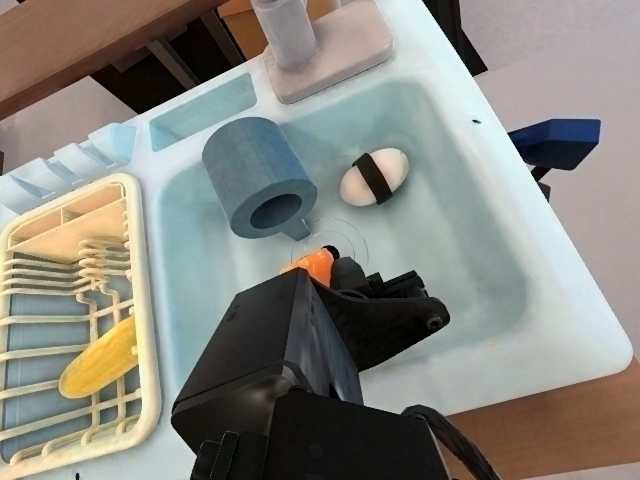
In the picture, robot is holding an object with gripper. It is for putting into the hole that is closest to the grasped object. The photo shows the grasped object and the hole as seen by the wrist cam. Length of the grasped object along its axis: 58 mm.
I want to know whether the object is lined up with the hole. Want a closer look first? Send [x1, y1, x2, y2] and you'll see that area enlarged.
[220, 150, 370, 300]
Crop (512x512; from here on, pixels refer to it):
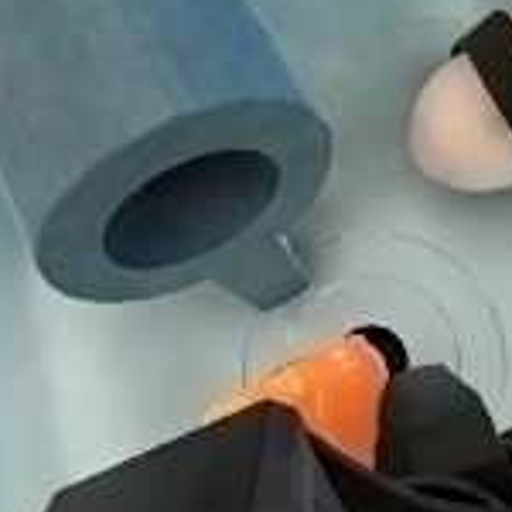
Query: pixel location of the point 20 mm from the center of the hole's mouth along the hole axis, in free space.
(240, 301)
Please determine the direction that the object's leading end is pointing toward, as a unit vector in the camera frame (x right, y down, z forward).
[-0.47, -0.88, 0.07]
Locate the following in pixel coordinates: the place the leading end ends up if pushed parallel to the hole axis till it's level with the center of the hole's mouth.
(193, 206)
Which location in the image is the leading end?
(279, 370)
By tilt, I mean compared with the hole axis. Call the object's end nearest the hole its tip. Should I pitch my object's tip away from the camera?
Yes.
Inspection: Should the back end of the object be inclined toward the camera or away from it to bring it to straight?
The back end should be inclined 16.1° toward the camera.
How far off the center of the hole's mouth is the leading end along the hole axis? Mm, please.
35.4 mm
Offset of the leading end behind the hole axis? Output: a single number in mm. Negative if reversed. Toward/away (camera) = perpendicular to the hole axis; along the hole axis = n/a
-2.1
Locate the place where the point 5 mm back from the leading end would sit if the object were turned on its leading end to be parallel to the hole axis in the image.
(293, 395)
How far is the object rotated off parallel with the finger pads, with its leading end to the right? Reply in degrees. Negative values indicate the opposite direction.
-4.0
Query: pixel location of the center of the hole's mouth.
(193, 212)
